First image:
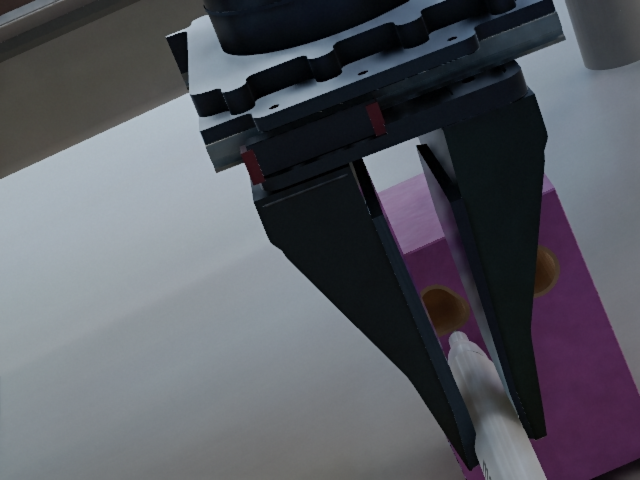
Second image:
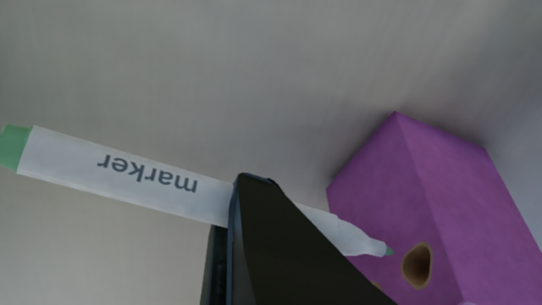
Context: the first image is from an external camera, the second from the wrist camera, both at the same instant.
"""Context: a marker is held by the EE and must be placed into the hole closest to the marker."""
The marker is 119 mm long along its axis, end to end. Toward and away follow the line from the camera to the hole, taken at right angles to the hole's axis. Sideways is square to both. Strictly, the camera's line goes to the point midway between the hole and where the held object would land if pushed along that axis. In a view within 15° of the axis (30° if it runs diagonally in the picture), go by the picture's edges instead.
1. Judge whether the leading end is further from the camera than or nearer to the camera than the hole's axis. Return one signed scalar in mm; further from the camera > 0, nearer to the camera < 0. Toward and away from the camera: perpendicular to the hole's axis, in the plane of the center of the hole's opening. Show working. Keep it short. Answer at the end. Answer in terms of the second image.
The second image: leading end at [393, 252], hole at [417, 265]
The first image: leading end at [455, 332], hole at [439, 311]
Let g be the gap along the axis, d the offset away from the second image's camera, and s the offset downward in the second image
s ≈ -1.9 mm
In the second image it looks 8.0 mm out along the axis: 0.76 g + 0.65 d = 8.0
In the first image it looks 1.7 mm across the axis (right is positive): 0.78 d + 0.63 s = 1.7
Solving: g = 7.3 mm, d = 3.7 mm
Final answer: 3.7
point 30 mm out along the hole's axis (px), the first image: [458, 359]
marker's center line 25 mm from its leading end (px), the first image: [471, 372]
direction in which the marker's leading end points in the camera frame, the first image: [-0.09, -0.35, 0.93]
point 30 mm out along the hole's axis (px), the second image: [340, 244]
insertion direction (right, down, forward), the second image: [0.89, 0.30, 0.35]
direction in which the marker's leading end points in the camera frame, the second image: [0.89, 0.30, 0.35]
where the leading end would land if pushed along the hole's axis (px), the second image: [411, 257]
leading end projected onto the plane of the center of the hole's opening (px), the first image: [450, 321]

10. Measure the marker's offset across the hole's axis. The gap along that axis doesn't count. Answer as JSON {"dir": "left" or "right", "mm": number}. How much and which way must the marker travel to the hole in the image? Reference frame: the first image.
{"dir": "left", "mm": 1.7}

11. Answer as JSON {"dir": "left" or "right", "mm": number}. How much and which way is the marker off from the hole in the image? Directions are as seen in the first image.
{"dir": "right", "mm": 1.7}
